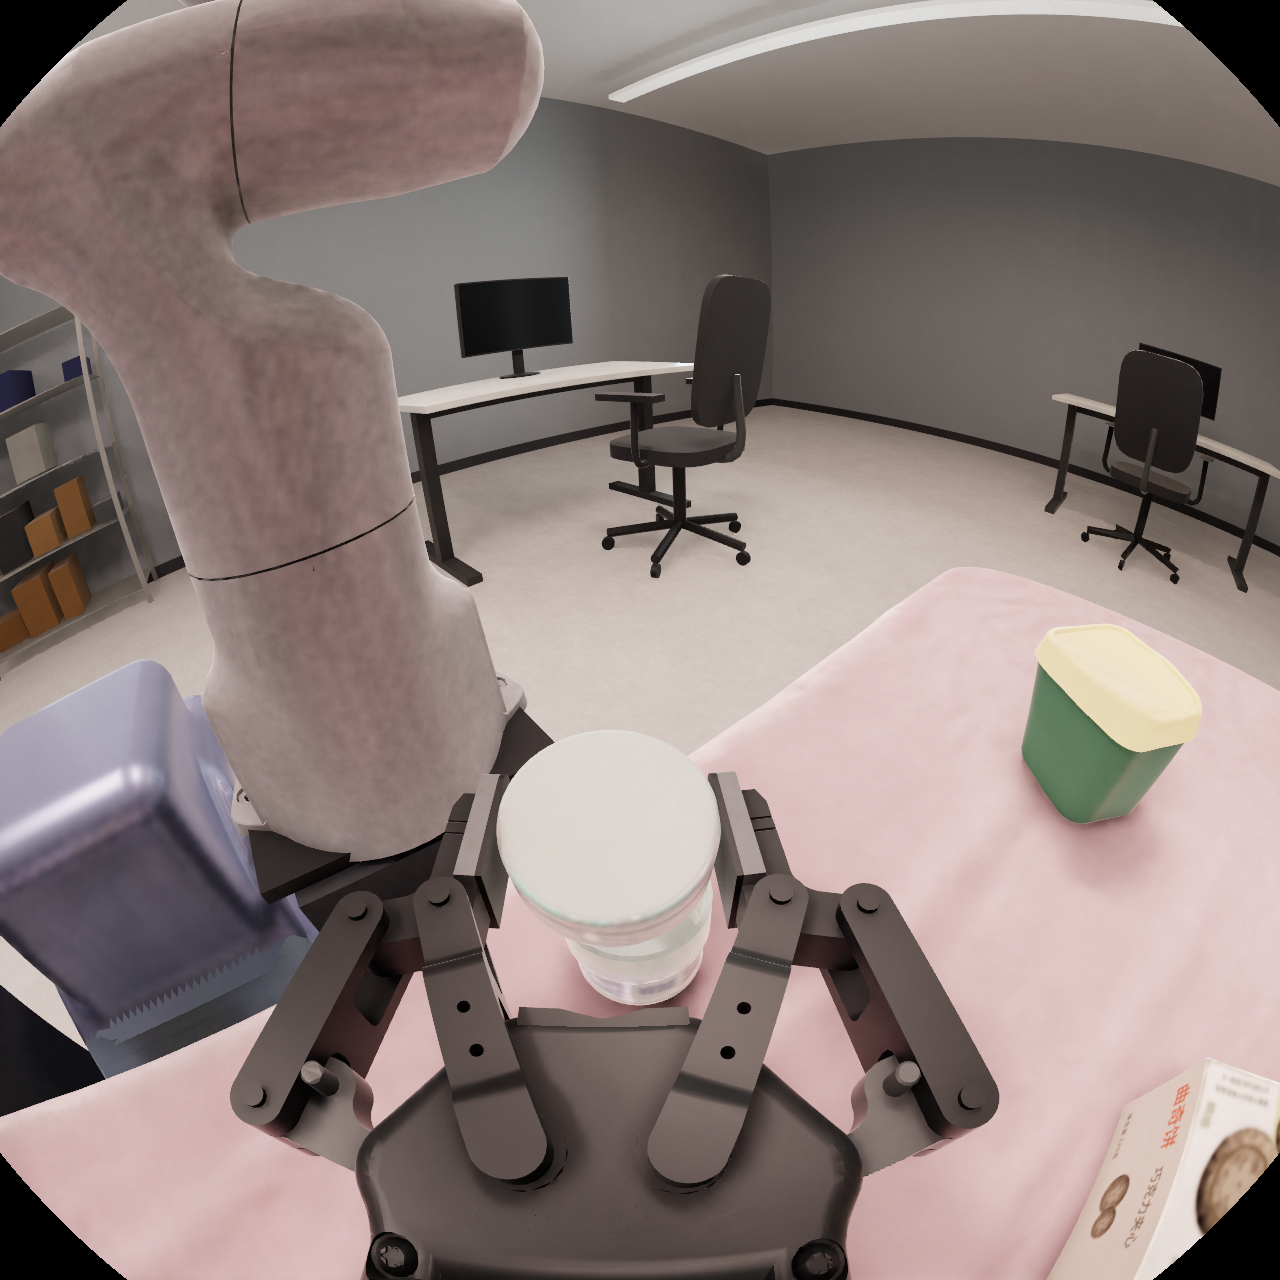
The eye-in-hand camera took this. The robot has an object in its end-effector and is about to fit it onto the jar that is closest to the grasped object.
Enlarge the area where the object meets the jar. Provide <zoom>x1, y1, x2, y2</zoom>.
<zoom>390, 680, 830, 1120</zoom>
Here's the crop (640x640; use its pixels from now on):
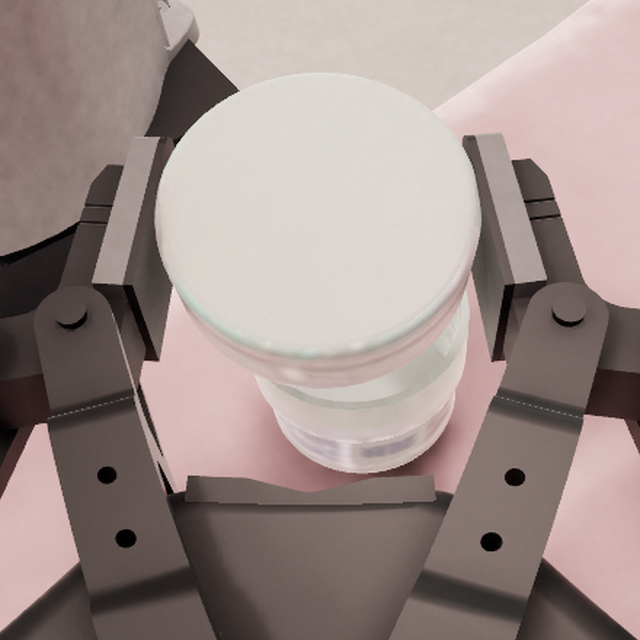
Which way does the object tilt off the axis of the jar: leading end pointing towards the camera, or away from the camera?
away
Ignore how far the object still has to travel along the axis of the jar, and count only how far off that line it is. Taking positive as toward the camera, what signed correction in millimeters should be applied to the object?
-6.8 mm
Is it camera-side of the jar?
Yes.
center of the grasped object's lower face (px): [321, 248]
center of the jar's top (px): [353, 308]
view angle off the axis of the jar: 33°
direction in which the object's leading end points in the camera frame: [0.00, 0.72, 0.69]
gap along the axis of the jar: 32.8 mm
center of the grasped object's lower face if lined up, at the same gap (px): [344, 218]
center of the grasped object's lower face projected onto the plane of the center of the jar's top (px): [334, 336]
